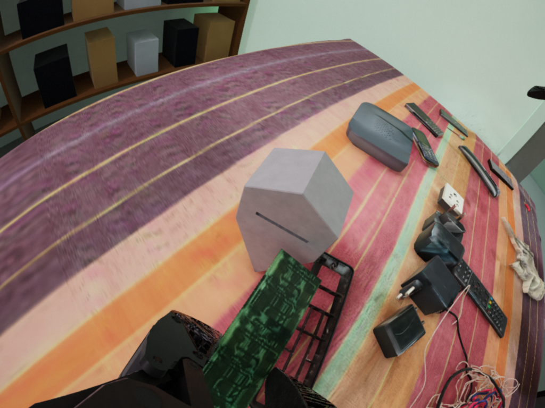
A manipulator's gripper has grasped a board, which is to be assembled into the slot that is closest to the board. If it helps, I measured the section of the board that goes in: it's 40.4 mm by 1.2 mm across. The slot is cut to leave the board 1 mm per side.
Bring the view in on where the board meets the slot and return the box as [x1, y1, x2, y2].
[180, 88, 500, 408]
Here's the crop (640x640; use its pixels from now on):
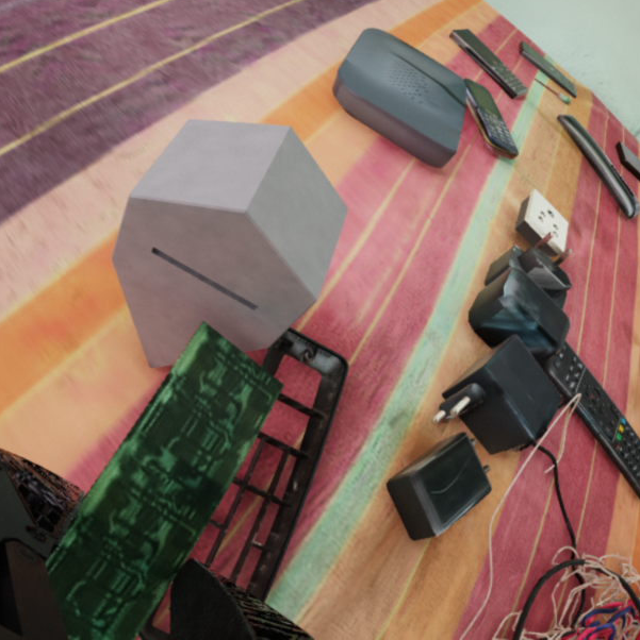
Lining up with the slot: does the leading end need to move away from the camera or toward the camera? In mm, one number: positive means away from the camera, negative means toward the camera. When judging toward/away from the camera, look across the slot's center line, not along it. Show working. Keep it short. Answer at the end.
Leading end at [244, 353], slot at [204, 279]
Gap along the axis ≈ 10.0 mm
Pushed straight in, it lands at [253, 332]
Its miss has a component of 26.1 px away from the camera
Scale that way ≈ 1.49 px/mm
Offset = 26.1 / 1.49 = 17.5 mm
=> -17.5
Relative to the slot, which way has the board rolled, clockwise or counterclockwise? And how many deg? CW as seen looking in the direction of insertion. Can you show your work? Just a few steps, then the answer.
Across its leading end, its midline runs from [202, 320] to [283, 384]
Matched to the slot, that would run from [198, 324] to [289, 382]
So it's rolled about 13° clockwise
=> Clockwise, 13°
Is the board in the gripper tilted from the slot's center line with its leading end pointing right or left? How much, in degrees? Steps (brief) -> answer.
Leading end at [244, 353]
50 mm back along its center line: [175, 469]
If it were straight, that would be at [186, 473]
The difference has a component of 11.6 px left
At about 3.05 px/mm, that's 11.6 / 3.05 = 3.8 mm
Its rear end leans asin(3.8 / 50) = 4° that way, so its leading end points right
=> Right, 4°
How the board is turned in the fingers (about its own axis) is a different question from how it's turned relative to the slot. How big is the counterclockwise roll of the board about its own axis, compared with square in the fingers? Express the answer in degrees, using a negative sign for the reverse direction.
-9
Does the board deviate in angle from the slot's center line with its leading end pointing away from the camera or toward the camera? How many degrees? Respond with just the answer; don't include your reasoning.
Toward, 3°
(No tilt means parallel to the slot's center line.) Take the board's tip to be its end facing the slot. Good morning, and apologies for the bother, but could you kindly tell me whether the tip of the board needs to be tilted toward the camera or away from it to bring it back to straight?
Away
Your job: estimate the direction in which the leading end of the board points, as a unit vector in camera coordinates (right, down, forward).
[0.50, -0.67, 0.56]
